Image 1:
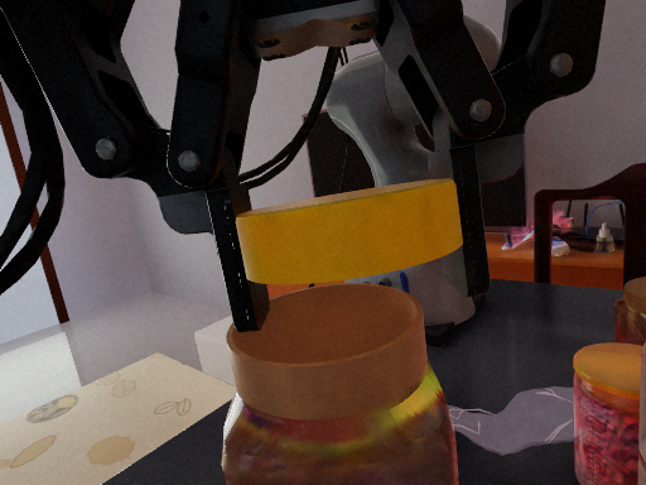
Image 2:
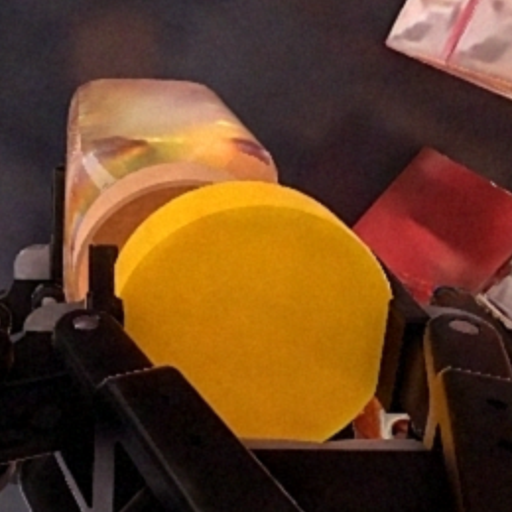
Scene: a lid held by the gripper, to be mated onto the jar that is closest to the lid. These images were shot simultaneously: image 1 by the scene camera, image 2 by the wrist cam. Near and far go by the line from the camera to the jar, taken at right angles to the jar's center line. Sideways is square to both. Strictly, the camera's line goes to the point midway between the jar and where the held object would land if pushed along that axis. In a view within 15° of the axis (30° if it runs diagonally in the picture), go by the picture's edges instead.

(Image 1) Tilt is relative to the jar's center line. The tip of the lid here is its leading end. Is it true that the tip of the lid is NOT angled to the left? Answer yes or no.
yes

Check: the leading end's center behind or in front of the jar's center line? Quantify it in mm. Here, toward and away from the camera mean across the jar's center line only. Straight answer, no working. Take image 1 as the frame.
Behind, 2 mm

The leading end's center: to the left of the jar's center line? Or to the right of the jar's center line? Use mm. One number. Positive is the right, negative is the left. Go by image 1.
10

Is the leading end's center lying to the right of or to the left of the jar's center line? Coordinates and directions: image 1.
Right

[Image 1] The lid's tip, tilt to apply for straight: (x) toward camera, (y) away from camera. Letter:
y
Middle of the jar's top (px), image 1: (323, 315)
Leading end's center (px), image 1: (351, 253)
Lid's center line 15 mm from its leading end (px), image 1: (342, 198)
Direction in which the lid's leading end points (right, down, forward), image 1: [0.17, 0.98, 0.14]
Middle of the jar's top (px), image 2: (182, 282)
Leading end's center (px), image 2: (237, 307)
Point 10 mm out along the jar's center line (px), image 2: (188, 302)
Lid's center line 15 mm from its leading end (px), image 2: (251, 340)
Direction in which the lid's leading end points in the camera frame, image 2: [-0.01, -0.28, 0.96]
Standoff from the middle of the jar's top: 16 mm
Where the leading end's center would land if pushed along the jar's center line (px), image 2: (222, 274)
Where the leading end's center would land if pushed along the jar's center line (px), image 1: (358, 307)

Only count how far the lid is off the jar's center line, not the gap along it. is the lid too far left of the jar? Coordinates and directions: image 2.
no

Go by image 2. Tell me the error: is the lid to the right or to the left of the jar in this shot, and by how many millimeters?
To the right, 10 millimeters

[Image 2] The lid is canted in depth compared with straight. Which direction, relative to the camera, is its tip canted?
Away from the camera
